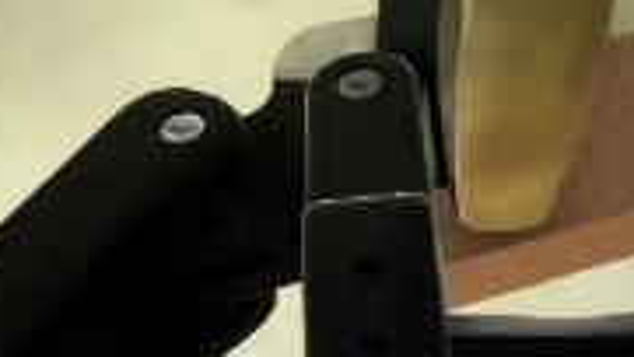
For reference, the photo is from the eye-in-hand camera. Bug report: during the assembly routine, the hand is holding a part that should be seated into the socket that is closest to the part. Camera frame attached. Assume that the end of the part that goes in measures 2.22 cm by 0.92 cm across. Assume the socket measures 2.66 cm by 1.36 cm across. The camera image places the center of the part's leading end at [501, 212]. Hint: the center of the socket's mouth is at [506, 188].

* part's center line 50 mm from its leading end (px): [512, 152]
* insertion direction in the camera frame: [-0.04, 0.48, 0.87]
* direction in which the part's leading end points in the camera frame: [-0.03, 0.34, 0.94]
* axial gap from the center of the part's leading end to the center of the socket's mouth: 2.1 mm
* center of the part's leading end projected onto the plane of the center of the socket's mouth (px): [501, 215]
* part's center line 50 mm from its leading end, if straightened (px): [515, 116]

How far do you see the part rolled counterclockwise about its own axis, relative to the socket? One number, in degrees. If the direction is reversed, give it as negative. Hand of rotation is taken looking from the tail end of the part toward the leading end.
-15

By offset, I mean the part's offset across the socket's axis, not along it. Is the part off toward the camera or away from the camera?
toward the camera

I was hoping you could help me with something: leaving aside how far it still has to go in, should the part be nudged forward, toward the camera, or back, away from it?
back

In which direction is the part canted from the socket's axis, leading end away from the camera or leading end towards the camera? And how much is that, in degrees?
away, 9°

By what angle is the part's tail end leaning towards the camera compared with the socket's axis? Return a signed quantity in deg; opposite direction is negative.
9
